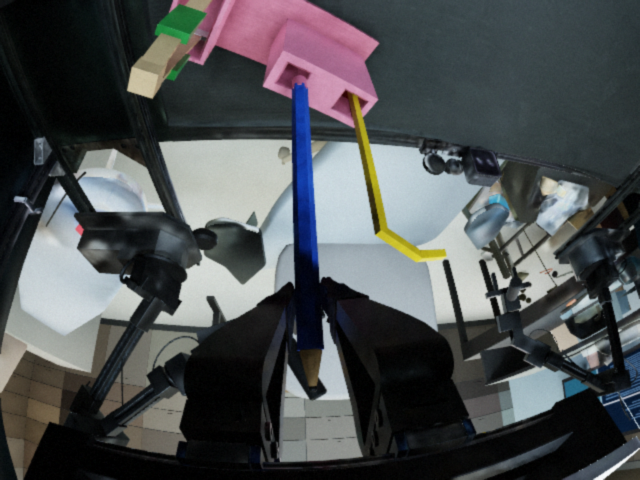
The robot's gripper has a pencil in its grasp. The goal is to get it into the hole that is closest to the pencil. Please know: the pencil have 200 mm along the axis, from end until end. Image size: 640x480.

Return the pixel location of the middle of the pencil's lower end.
(299, 80)

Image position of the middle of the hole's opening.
(292, 78)

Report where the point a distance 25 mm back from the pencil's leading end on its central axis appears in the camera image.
(300, 100)

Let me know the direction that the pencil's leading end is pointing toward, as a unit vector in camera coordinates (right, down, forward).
[-0.06, -0.89, 0.45]

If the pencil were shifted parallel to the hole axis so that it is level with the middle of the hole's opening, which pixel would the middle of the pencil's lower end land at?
(299, 77)

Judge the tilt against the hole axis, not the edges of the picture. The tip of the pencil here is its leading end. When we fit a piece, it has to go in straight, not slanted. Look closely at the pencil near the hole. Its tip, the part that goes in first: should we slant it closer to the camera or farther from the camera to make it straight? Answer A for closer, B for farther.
B

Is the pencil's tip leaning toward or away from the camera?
It's leaning toward the camera.

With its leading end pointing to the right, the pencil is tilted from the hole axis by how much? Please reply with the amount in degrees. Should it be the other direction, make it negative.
-1

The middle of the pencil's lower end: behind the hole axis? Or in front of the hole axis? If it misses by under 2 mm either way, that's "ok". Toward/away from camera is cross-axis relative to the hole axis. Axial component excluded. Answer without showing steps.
ok
